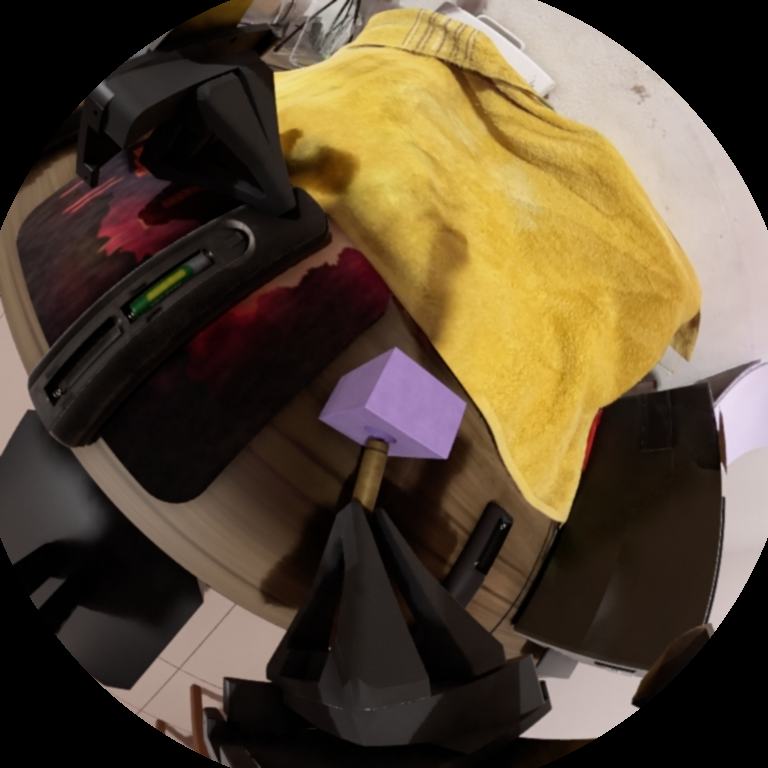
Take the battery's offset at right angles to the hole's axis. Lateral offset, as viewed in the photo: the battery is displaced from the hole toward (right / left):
Right

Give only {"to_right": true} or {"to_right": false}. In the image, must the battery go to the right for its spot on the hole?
{"to_right": false}

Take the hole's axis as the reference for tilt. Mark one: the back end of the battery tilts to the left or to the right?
right

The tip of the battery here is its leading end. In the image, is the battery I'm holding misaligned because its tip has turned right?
No

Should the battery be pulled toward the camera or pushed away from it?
pulled

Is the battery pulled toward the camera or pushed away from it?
pushed
